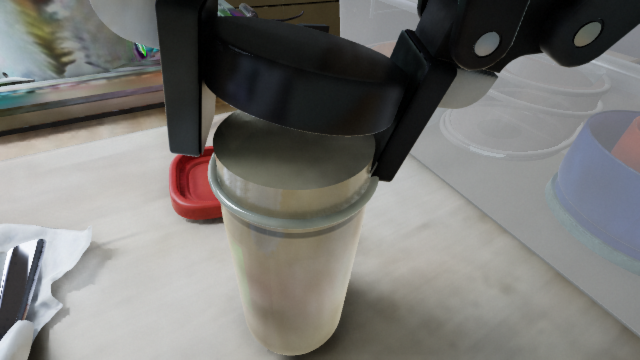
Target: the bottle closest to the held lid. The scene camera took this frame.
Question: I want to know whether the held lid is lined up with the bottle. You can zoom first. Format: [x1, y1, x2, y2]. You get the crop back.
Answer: [150, 0, 460, 310]
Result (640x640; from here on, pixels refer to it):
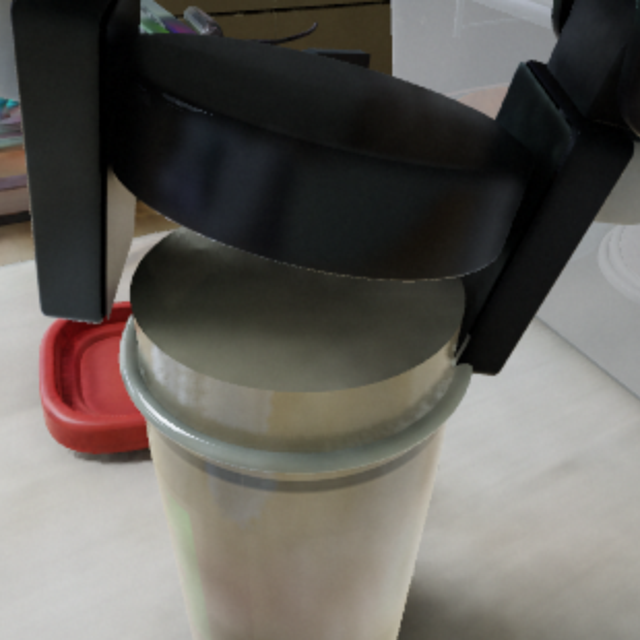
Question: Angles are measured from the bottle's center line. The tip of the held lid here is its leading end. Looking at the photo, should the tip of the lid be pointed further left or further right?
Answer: It should be pointed further right.
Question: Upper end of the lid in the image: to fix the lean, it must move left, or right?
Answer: left
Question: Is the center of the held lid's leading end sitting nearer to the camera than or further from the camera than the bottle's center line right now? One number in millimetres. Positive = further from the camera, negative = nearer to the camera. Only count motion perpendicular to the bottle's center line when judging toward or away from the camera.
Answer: 3
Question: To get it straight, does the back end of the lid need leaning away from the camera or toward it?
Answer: Toward the camera
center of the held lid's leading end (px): [315, 185]
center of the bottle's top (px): [301, 279]
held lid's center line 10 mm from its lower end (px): [333, 105]
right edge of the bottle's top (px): [464, 284]
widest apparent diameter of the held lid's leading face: 406 px
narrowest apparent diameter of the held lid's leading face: 135 px
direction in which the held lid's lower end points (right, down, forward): [-0.24, 0.80, 0.55]
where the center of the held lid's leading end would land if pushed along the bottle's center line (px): [313, 265]
